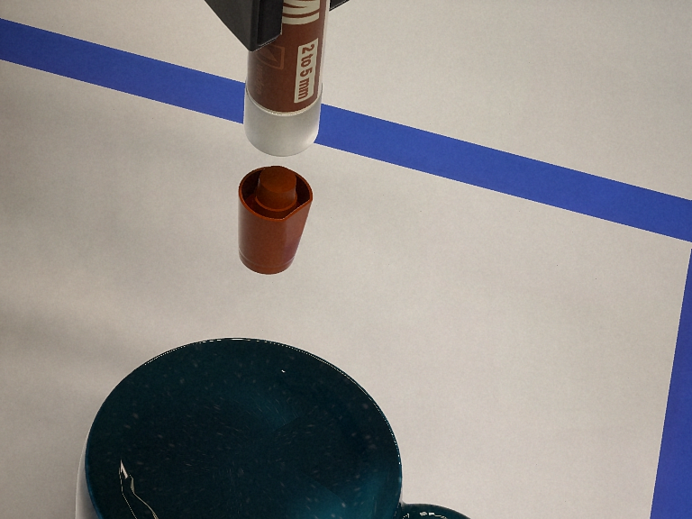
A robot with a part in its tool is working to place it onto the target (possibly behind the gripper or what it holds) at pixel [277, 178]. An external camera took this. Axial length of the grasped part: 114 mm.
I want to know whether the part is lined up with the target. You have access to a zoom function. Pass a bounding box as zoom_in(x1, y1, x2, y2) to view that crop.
zoom_in(150, 0, 390, 240)
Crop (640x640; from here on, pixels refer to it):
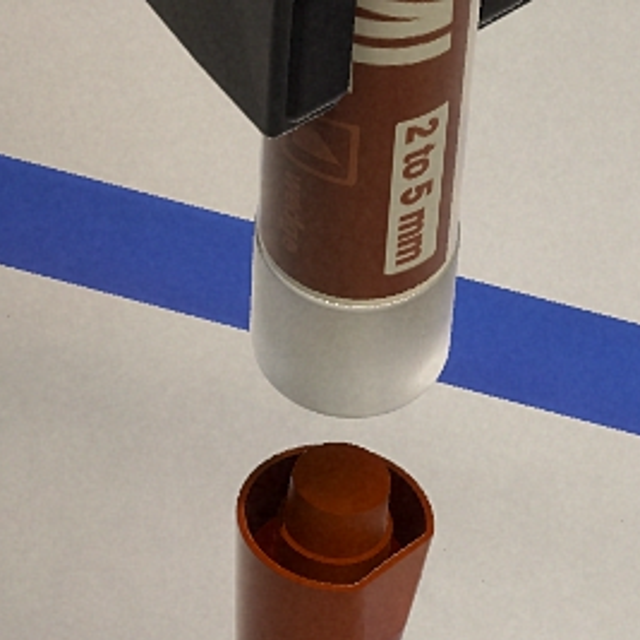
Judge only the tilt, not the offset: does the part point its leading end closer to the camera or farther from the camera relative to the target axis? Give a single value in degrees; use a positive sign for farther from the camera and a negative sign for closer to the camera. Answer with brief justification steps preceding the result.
If it were straight, the part would be seen about 46° from end-on
It's seen about 36° from end-on
Its top leans 46 - 36 = 10° closer to the camera, so its leading end points farther from the camera
=> +10
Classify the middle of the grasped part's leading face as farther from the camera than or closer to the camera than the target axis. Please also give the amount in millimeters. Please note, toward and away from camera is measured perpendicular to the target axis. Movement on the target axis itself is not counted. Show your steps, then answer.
Leading end at (349, 338), target at (341, 477)
Gap along the axis ≈ 20.1 mm
Pushed straight on, it lands at (325, 492)
Its miss has a component of 17.7 px closer to the camera
Scale that way ≈ 7.84 px/mm
Offset = 17.7 / 7.84 = 2.3 mm
=> Closer, 2.3 mm
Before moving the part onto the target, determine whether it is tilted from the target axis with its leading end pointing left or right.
Right
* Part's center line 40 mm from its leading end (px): (369, 50)
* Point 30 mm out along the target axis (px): (379, 243)
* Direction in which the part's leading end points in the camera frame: [-0.07, 0.53, 0.84]
